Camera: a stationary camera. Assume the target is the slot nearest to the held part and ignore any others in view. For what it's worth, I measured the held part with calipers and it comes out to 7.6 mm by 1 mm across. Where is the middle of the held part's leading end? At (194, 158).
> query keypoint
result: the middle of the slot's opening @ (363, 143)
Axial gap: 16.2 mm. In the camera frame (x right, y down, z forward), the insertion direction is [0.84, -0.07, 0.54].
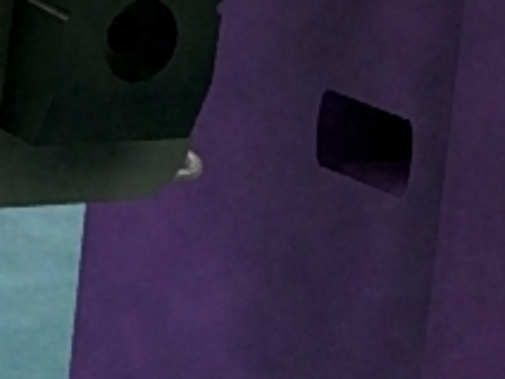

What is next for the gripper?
Roll the held part 8° anticlockwise, as seen from its tail end. Then slide it straight in.
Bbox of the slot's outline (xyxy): [313, 86, 415, 200]
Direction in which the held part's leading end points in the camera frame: [0.84, -0.07, 0.54]
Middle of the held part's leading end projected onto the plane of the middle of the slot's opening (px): (358, 149)
